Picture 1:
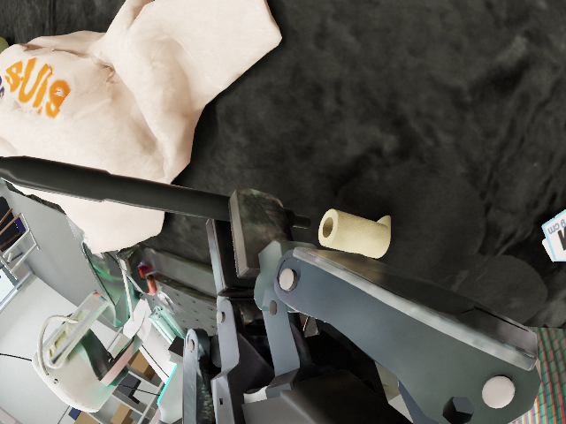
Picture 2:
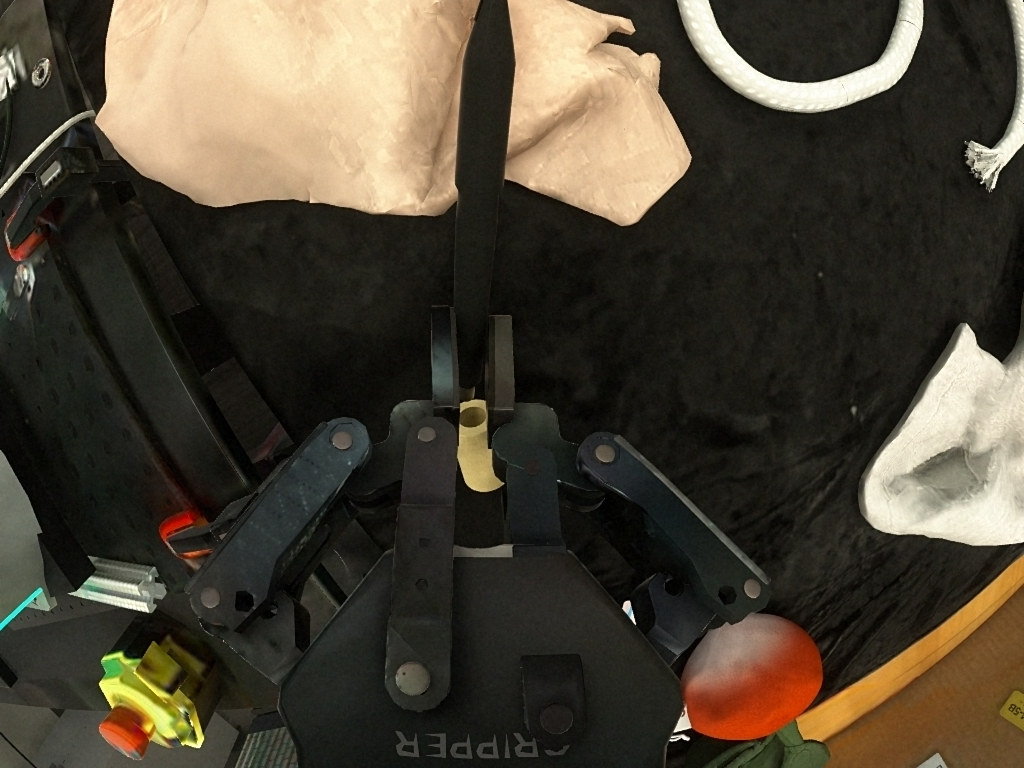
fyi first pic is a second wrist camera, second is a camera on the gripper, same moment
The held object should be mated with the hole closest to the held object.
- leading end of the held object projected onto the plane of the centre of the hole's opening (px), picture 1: (327, 228)
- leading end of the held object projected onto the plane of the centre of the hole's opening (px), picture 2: (472, 417)
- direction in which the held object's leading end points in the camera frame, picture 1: [0.76, 0.15, 0.63]
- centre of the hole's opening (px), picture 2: (472, 416)
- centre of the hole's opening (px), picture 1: (327, 227)
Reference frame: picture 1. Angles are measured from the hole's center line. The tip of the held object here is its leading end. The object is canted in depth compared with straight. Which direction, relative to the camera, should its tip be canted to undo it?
Toward the camera
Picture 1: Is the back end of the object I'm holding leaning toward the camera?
Yes.
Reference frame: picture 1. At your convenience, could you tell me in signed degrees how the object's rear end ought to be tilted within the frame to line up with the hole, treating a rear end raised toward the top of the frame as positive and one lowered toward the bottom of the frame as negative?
+4°
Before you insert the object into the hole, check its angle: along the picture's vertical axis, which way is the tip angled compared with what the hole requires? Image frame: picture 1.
Up
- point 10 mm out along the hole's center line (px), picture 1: (310, 222)
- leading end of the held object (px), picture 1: (306, 222)
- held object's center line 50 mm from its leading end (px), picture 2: (470, 308)
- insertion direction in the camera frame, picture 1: [0.92, 0.25, 0.30]
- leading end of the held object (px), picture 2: (466, 394)
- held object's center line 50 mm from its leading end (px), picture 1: (216, 206)
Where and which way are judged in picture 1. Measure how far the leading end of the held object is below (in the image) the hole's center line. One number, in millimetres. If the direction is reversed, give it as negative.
0.4
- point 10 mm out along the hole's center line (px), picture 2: (467, 397)
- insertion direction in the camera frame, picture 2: [0.13, 0.75, 0.65]
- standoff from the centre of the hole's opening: 12.3 mm
